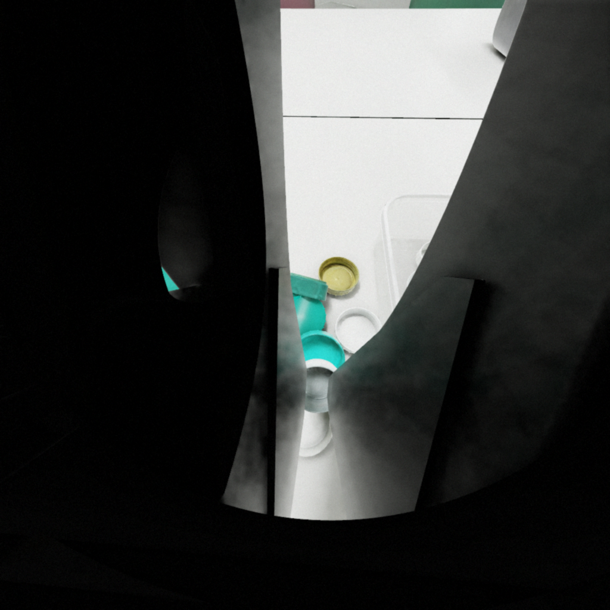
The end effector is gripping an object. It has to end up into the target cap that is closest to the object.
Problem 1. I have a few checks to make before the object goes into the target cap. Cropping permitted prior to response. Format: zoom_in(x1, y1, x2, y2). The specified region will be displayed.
zoom_in(260, 310, 380, 430)
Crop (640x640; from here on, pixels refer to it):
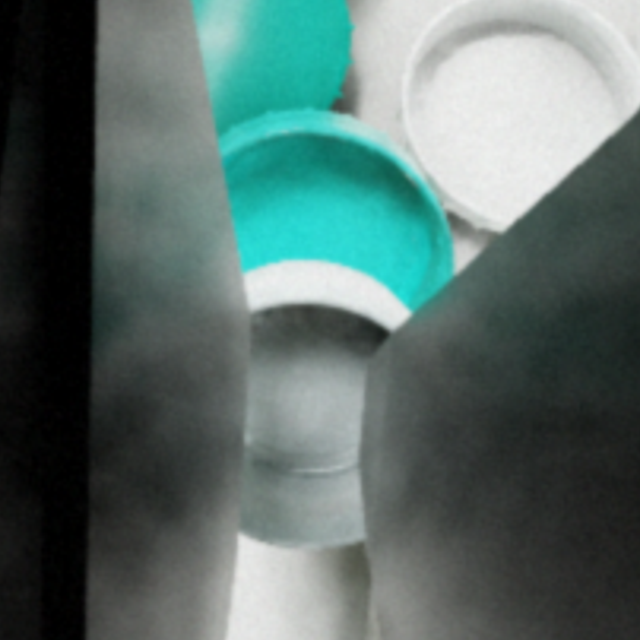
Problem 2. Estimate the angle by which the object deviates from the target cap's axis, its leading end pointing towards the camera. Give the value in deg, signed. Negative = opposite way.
-0.3
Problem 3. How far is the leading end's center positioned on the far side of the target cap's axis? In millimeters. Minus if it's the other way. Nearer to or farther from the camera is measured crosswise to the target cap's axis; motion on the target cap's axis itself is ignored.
-5.0
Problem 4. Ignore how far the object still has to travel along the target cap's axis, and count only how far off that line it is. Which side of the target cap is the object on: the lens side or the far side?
the lens side
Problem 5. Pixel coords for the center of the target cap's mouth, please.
(304, 270)
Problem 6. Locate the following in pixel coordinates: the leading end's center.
(306, 366)
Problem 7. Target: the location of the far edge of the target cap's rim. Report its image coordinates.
(304, 398)
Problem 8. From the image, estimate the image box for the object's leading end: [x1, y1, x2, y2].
[185, 254, 429, 473]
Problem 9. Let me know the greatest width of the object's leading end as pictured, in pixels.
246 px
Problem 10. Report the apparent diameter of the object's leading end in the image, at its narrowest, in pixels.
218 px
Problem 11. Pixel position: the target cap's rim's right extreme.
(450, 274)
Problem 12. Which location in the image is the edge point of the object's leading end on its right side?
(429, 370)
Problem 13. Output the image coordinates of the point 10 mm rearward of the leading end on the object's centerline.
(305, 427)
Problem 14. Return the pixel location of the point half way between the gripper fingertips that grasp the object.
(310, 402)
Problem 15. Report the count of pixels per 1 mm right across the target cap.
7.3
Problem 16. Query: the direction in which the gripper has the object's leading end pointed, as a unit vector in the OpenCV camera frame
[0.07, -0.21, 0.98]
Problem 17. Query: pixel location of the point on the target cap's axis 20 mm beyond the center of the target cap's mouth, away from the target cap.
(304, 356)
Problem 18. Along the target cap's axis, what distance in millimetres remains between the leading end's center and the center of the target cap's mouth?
29.5 mm
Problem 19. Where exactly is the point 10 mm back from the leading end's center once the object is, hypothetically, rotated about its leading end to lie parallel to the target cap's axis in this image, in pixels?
(305, 427)
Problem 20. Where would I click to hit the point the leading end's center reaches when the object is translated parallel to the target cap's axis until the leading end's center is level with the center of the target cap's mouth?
(306, 237)
